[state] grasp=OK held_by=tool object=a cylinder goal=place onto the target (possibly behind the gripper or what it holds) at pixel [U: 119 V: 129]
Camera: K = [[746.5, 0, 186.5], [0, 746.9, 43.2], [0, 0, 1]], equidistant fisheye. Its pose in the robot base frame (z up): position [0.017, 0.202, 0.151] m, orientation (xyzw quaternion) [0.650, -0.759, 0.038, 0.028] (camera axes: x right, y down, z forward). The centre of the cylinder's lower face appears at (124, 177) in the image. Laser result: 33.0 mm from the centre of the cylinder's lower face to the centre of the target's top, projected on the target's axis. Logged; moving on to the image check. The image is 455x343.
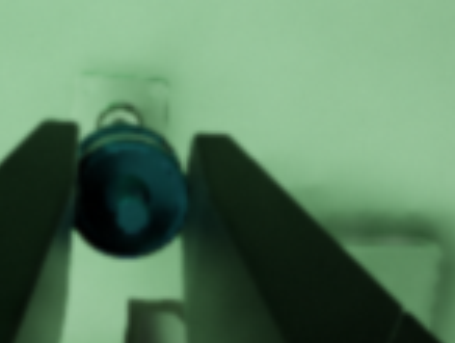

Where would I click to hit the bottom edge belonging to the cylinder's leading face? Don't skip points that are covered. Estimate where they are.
(124, 233)

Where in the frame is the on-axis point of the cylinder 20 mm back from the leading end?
(130, 210)

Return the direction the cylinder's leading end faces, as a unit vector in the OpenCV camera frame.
[-0.12, 0.01, 0.99]

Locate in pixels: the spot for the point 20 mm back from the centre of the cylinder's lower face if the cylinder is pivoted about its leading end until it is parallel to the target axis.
(125, 208)

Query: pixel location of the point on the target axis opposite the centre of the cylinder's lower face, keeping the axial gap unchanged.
(120, 153)

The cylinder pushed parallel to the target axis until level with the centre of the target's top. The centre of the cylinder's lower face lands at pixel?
(122, 147)

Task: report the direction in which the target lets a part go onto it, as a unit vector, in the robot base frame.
[0.00, 0.00, -1.00]

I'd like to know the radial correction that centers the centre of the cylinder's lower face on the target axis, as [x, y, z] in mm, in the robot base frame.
[3.2, 0.0, 0.0]

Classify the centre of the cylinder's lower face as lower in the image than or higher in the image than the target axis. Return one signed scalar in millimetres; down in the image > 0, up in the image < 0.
3.2

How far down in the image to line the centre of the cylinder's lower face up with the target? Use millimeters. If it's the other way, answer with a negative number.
-3.2

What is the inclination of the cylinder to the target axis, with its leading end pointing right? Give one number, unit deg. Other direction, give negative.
-1

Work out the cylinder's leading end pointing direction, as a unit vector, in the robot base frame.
[0.02, 0.02, -1.00]

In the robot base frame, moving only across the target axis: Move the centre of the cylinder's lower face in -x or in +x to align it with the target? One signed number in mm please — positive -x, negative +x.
-3.2
